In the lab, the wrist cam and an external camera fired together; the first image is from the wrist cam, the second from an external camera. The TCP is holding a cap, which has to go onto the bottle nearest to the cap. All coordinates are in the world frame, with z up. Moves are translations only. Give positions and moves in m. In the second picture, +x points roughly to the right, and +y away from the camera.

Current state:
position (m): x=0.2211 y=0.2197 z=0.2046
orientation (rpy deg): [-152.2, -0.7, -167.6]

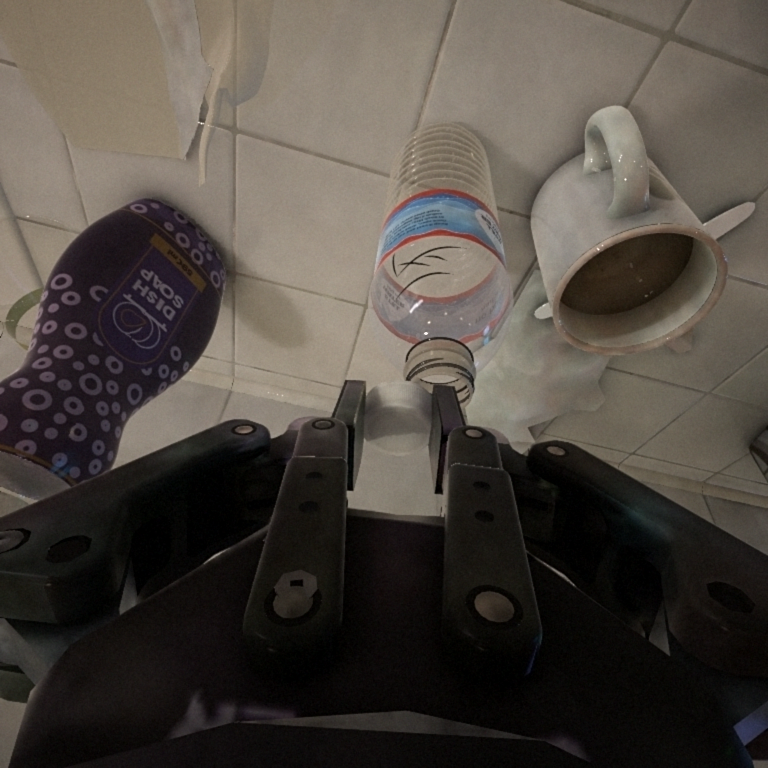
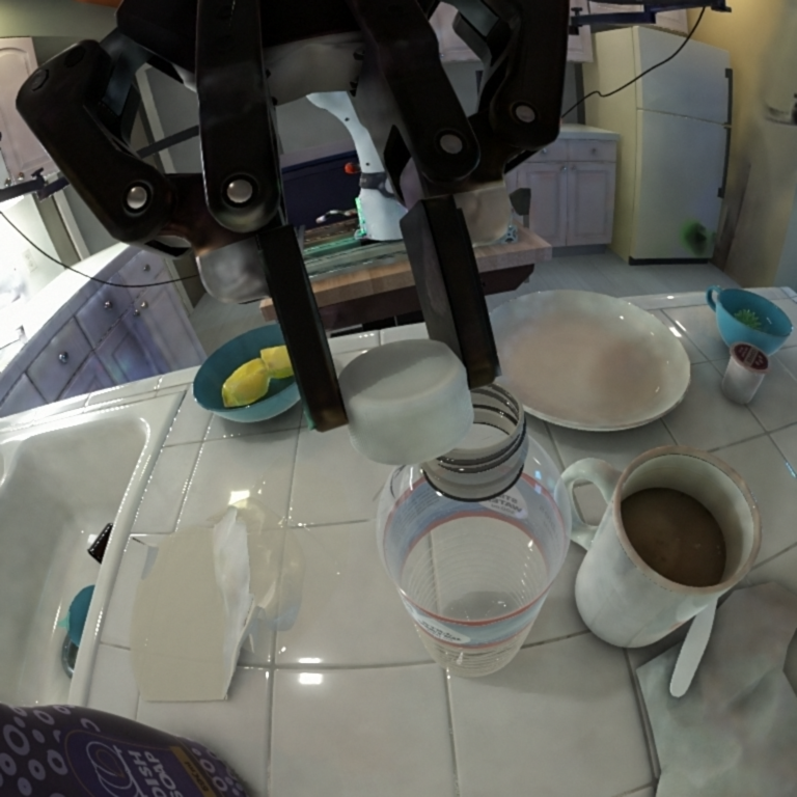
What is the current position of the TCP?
x=0.2211 y=0.2197 z=0.2046
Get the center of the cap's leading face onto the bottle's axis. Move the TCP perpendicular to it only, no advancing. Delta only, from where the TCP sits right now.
x=0.0133 y=0.0052 z=0.0000
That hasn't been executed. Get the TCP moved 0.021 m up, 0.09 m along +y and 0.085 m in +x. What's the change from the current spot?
x=0.0850 y=0.0900 z=0.0210
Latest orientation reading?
[-152.2, -0.7, -167.6]
